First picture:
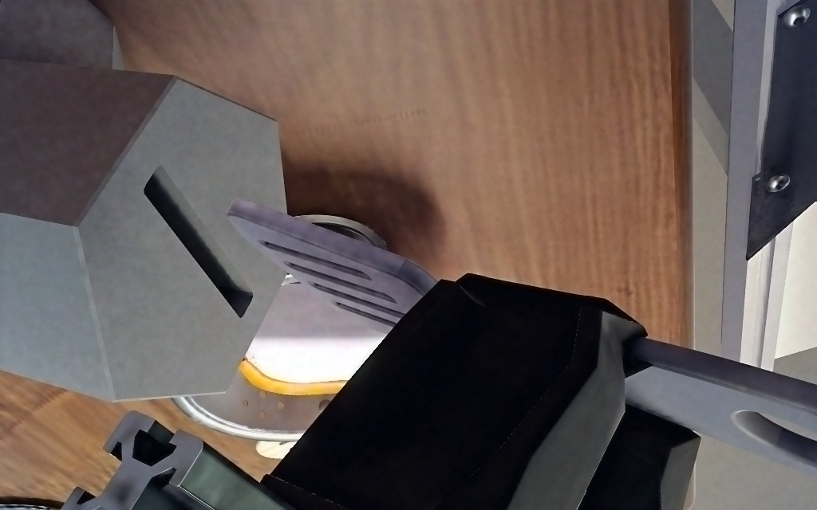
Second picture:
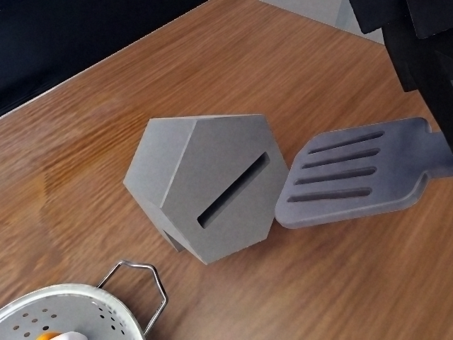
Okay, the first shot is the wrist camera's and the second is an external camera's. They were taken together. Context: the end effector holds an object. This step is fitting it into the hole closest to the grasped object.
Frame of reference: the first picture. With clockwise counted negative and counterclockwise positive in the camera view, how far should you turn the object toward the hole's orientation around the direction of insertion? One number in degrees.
-8°
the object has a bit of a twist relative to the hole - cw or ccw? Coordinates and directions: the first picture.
ccw
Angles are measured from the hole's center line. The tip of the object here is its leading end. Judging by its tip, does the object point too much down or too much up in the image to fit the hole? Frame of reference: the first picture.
up
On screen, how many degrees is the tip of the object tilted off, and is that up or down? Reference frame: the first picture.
5°, up
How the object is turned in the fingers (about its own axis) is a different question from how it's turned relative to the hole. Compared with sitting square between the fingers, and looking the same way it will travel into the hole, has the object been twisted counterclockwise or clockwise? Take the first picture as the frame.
counterclockwise
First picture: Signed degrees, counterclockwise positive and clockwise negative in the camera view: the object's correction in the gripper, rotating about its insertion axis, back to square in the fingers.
-6°
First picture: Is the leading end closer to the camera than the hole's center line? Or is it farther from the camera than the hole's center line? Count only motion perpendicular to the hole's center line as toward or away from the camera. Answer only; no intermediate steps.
Closer
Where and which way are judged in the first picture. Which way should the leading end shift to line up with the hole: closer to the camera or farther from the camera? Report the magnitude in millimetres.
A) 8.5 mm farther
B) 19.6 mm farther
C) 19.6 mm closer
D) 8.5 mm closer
A
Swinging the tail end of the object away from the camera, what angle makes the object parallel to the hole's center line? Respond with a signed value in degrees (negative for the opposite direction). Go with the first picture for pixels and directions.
+17
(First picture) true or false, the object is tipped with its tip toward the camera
false
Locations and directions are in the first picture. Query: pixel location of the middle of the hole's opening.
(204, 248)
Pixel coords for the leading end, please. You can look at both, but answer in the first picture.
(282, 260)
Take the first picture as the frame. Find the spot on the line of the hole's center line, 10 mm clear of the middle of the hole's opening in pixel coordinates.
(247, 256)
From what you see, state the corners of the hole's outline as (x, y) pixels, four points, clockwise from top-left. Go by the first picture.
(159, 163), (254, 295), (241, 319), (141, 190)
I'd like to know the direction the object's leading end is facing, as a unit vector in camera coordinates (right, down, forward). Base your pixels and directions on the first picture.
[-0.72, -0.20, 0.66]
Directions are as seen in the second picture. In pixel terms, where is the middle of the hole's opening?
(236, 187)
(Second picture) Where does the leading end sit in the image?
(287, 179)
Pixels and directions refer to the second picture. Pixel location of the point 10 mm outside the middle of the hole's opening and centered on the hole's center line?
(253, 193)
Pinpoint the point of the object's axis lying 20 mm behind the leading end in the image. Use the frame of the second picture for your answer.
(342, 170)
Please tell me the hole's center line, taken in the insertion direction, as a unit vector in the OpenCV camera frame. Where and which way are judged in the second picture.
[-0.59, -0.15, 0.79]
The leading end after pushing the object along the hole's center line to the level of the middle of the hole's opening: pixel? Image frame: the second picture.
(245, 169)
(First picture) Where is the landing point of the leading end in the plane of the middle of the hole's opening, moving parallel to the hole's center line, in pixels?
(176, 240)
